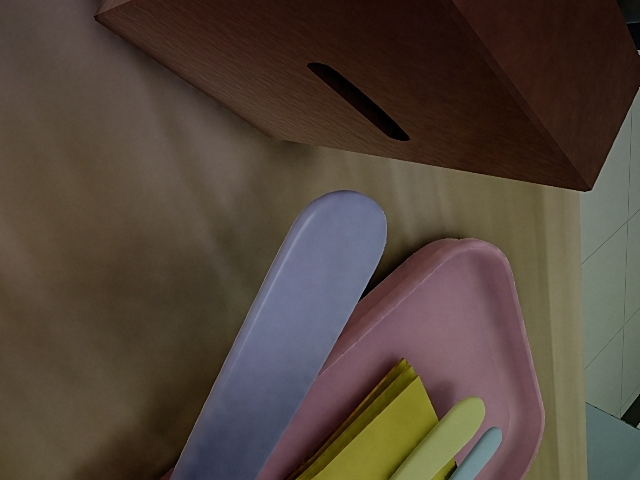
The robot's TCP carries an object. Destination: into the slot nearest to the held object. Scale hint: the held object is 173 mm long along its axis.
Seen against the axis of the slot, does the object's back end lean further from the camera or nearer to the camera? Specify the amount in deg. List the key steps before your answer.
If it were straight, the object would be seen about 80° from end-on
It's seen about 84° from end-on
Its back end leans 84 - 80 = 4° further from the camera, so its leading end points nearer to the camera
Answer: further, 4°
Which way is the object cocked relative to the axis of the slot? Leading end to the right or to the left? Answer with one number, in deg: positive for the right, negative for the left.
3
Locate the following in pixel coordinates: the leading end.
[368, 197]
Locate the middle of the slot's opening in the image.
[364, 105]
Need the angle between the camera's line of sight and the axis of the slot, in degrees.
71°
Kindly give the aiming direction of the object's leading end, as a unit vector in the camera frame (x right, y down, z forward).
[0.49, -0.87, -0.02]
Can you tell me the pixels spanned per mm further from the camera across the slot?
2.1
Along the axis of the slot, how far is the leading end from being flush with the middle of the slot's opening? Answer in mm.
13.4 mm
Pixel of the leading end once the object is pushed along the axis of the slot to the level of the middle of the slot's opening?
[404, 124]
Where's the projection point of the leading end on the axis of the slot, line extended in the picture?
[328, 177]
